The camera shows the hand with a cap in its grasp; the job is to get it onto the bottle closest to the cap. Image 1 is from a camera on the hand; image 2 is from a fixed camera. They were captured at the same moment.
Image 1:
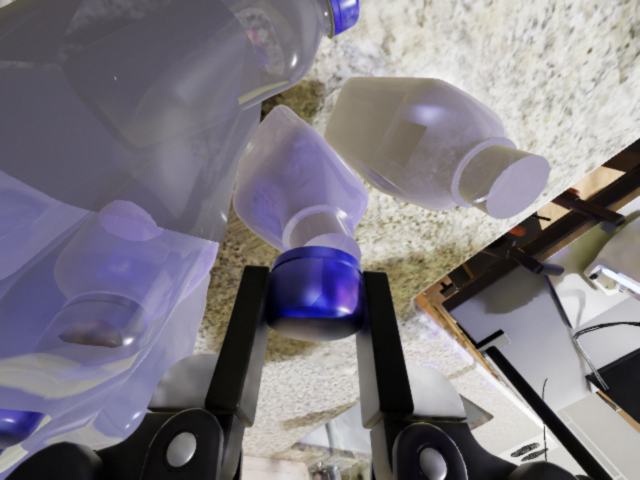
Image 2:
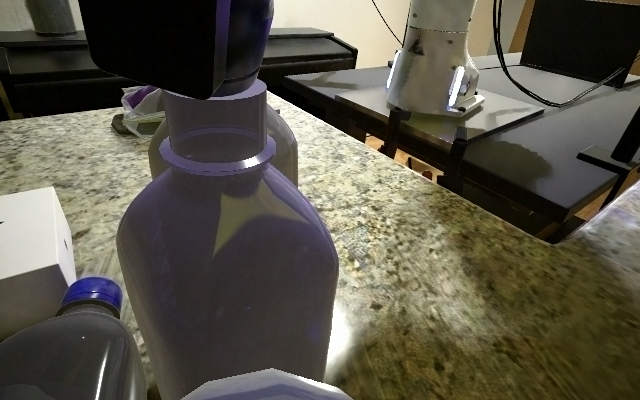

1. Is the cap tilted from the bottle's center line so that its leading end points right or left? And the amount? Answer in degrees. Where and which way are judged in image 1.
Right, 17.8°

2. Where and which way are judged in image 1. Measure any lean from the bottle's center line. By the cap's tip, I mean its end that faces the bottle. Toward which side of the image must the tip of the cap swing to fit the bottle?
Left

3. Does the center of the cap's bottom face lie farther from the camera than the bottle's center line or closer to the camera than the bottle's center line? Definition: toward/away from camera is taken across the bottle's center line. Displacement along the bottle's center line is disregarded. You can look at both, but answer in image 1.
Closer

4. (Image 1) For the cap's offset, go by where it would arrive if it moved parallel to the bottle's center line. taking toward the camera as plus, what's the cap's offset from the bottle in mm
+4.4 mm

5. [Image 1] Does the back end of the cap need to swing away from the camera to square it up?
No

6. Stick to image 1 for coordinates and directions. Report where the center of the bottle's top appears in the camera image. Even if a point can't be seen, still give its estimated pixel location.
(328, 262)

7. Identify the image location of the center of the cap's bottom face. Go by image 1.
(316, 272)

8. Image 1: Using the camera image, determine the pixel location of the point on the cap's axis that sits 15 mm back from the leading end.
(315, 315)

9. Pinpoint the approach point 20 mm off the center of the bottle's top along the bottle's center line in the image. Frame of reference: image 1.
(344, 301)

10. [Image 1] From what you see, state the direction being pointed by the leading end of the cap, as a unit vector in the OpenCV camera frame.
[0.03, -0.78, 0.62]

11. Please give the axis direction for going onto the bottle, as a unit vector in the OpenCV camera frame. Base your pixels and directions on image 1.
[-0.21, -0.54, 0.82]

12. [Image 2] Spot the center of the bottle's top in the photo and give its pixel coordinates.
(215, 84)

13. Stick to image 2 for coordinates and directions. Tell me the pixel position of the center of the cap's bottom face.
(191, 54)

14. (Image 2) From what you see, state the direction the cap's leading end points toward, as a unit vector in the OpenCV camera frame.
[-0.37, 0.61, 0.70]

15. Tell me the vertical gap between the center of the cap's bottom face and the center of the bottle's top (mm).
8.1 mm

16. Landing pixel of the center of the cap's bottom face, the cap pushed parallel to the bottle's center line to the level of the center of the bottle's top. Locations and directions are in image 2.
(195, 89)

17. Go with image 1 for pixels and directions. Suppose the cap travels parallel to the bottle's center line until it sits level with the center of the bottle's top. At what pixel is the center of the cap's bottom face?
(312, 258)

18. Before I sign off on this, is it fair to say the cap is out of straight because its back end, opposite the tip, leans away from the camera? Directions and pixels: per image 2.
No
